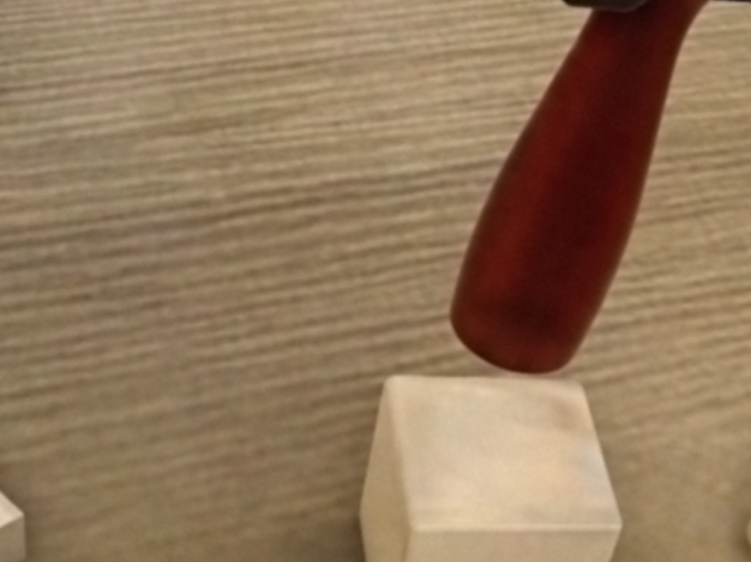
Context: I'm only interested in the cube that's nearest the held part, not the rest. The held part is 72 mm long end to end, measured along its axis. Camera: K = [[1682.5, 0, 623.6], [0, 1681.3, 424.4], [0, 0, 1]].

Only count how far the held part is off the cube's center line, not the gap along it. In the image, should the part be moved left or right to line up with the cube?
Right
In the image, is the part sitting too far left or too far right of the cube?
Left
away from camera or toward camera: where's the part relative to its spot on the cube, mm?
away from camera, 3 mm
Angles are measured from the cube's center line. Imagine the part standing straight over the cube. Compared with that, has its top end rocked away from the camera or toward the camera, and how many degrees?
Away from the camera, 3 degrees.
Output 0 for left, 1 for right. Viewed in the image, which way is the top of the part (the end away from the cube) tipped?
1
